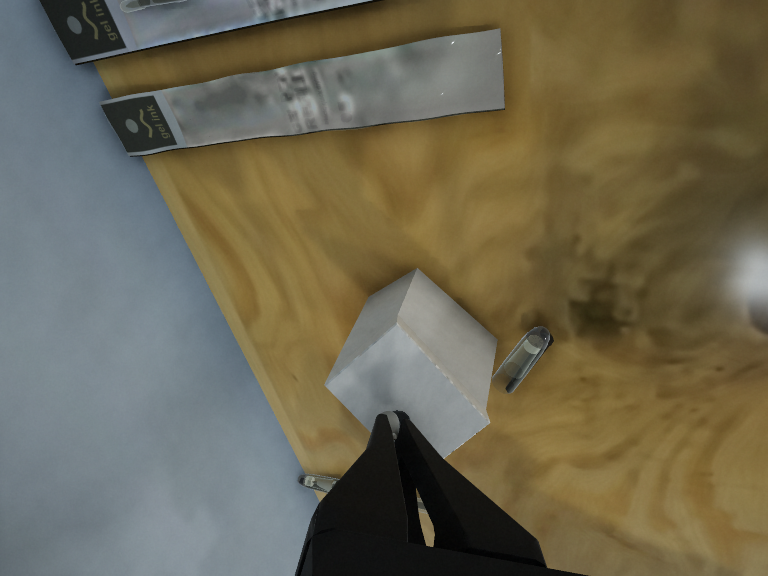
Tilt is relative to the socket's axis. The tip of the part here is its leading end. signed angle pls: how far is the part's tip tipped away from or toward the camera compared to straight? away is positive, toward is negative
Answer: +8.0°
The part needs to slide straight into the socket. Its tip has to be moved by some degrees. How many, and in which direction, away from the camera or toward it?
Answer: 8.0 degrees, toward the camera.
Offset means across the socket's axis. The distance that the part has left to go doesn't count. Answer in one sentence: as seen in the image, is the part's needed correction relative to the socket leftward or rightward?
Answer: Its needed correction is rightward.
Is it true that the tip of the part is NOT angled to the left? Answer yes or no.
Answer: no
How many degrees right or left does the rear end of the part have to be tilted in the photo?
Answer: 10.9° left.
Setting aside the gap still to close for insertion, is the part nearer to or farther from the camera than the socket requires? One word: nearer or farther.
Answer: nearer
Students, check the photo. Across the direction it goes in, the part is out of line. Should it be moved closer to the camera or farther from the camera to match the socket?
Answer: Farther
